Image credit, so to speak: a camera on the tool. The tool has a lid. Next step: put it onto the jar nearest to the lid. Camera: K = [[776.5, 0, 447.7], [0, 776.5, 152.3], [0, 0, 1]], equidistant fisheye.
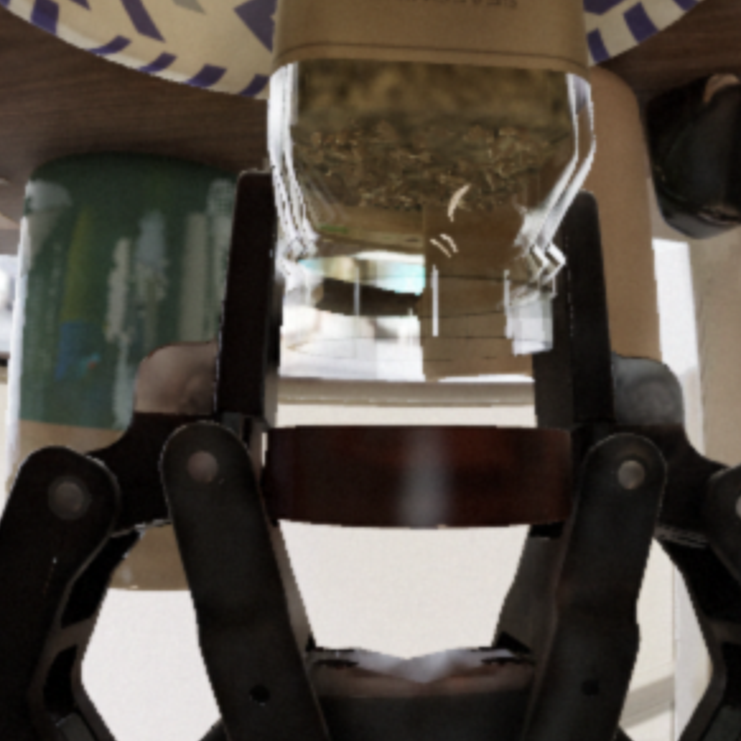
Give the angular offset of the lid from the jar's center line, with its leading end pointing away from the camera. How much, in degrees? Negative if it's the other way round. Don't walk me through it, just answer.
4
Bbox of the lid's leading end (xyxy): [266, 423, 570, 442]
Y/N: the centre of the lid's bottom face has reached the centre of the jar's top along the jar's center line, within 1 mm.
No
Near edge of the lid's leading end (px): (417, 424)
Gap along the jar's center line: 11.8 mm
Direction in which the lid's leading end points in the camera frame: [0.00, -0.91, 0.41]
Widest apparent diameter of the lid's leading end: 304 px
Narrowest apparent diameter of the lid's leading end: 19 px
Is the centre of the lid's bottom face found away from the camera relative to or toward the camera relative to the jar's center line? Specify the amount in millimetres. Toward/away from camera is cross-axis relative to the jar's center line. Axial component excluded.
Can't tell exactly from this view: probably between 10.0 mm toward and 6.0 mm away. I'd look again from closer, or from another side.
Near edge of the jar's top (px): (421, 335)
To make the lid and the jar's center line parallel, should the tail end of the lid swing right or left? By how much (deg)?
Right, 1°
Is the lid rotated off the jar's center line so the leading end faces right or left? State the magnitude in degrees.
Right, 1°
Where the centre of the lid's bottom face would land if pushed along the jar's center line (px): (417, 353)
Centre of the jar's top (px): (421, 350)
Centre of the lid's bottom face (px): (418, 435)
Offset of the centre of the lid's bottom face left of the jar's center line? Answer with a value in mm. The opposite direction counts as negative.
0.6
